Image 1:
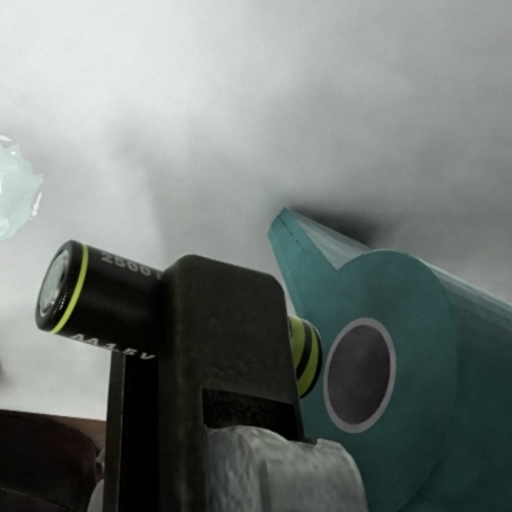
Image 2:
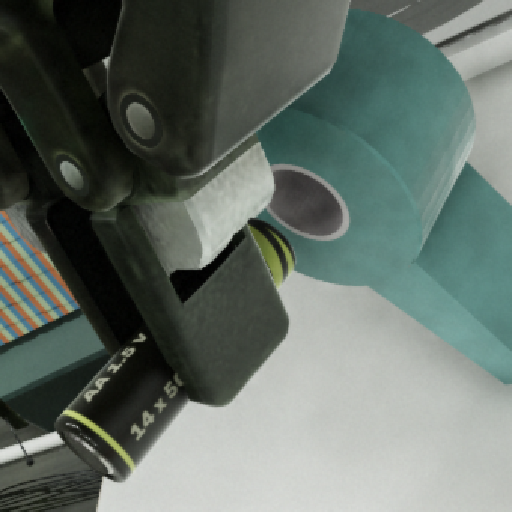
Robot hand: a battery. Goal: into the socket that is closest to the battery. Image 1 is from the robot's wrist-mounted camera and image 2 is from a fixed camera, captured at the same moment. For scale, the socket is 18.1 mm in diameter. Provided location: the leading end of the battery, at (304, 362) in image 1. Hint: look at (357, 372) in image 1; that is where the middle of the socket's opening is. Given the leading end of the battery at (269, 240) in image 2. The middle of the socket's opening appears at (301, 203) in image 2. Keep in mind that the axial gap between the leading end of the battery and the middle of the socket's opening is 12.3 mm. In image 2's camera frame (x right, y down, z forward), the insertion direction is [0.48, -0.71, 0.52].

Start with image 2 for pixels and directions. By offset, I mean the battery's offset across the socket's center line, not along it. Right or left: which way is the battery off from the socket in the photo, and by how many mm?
Left, 1 mm

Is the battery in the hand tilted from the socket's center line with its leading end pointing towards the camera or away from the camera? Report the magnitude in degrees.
away, 1°

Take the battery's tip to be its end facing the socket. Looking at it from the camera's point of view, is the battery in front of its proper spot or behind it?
front

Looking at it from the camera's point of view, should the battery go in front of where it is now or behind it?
behind

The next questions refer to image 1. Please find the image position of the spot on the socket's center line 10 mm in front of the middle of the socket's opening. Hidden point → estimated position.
(315, 355)

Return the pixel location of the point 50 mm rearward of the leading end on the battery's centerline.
(55, 282)

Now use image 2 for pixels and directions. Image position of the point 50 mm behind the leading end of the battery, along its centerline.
(90, 451)

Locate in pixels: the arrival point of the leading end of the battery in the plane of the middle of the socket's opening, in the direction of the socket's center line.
(298, 196)

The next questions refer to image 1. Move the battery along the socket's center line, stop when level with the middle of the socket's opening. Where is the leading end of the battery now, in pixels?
(357, 383)
